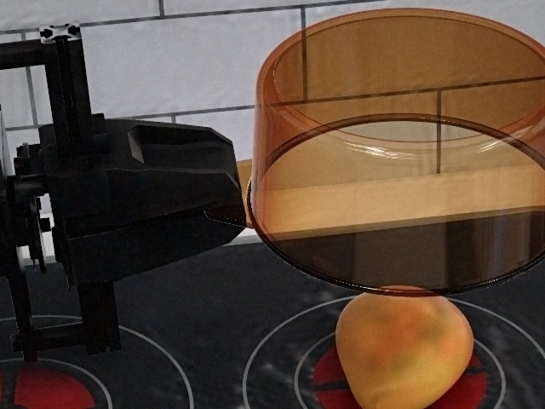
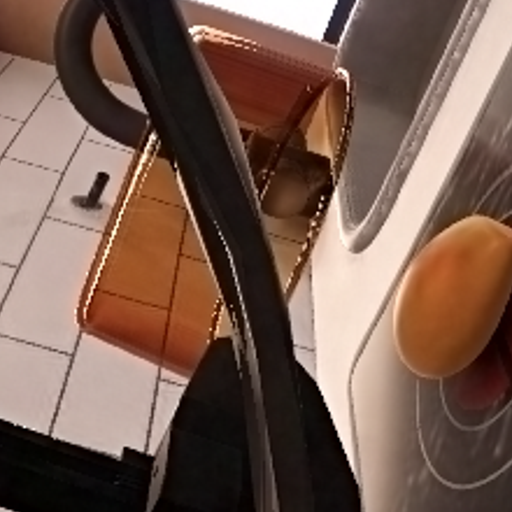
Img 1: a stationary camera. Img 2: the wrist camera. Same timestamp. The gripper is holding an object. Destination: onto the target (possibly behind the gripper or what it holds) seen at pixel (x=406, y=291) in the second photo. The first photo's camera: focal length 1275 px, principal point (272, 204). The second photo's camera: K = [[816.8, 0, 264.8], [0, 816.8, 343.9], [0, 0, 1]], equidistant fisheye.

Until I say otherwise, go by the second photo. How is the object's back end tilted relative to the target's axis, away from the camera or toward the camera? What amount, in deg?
2° toward

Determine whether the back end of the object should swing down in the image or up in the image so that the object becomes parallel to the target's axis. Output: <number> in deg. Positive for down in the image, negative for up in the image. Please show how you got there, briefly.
Leading end at (276, 231)
30 mm back along its center line: (161, 185)
If it were straight, that would be at (157, 195)
The difference has a component of 10.4 px up in the image
At about 4.19 px/mm, that's 10.4 / 4.19 = 2.5 mm
Its back end leans asin(2.5 / 30) = 5° that way, so its leading end points down in the image
So: 5
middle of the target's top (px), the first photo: (395, 304)
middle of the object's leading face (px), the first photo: (407, 198)
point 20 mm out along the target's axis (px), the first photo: (395, 244)
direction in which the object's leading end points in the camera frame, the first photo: [0.03, 0.83, 0.56]
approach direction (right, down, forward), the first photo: [0.05, 0.87, 0.49]
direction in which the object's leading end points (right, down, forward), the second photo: [0.91, 0.34, 0.23]
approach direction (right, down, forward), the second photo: [0.95, 0.27, 0.19]
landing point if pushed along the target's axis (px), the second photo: (411, 273)
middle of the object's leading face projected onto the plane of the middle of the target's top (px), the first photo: (407, 311)

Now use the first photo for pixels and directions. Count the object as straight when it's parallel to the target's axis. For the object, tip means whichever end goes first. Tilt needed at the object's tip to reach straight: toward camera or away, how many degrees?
Toward, 5°

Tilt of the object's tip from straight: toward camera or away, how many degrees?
Away, 5°

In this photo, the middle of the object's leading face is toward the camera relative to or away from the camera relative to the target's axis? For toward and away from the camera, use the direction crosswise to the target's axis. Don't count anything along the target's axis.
toward

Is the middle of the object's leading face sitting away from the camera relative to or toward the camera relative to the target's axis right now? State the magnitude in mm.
3.4 mm toward
